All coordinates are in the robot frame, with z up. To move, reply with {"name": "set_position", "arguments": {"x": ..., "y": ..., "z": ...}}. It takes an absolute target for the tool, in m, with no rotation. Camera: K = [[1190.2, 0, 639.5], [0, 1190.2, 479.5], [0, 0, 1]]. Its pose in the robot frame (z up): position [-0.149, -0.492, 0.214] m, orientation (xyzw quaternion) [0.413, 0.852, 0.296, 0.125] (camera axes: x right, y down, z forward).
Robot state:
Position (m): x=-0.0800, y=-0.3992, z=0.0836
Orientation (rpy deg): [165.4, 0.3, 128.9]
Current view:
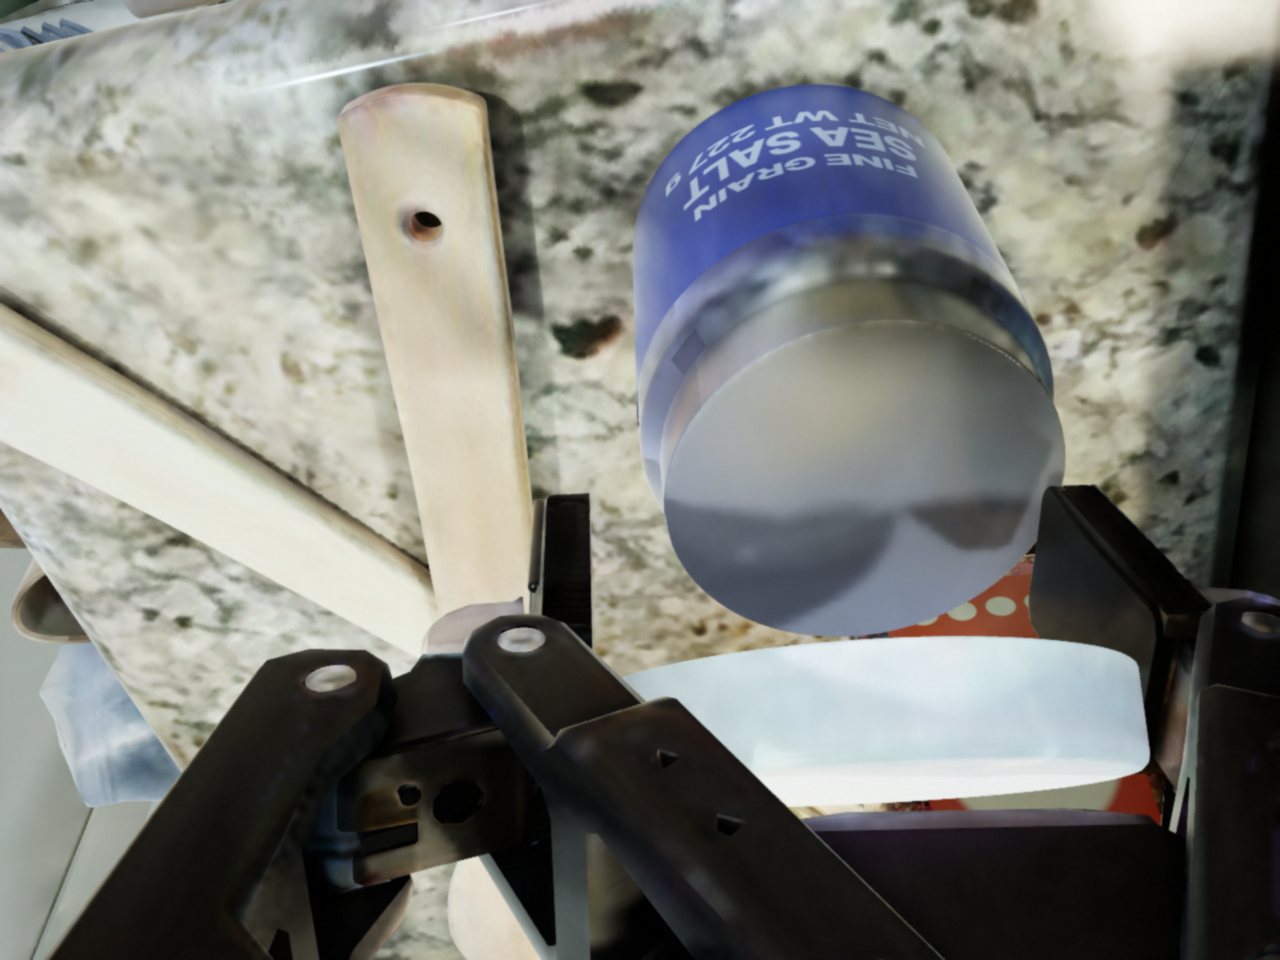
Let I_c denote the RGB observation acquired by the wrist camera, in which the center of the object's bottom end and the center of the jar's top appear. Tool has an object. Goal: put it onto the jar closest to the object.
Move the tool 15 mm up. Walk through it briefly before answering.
Now at x=-0.0800, y=-0.3992, z=0.0836
Move by x=0.0000, y=0.0000, z=0.0150
x: -0.0800 + 0.0000 = -0.0800
y: -0.3992 + 0.0000 = -0.3992
z: 0.0836 + 0.0150 = 0.0986
So: {"name": "set_position", "arguments": {"x": -0.0800, "y": -0.3992, "z": 0.0986}}
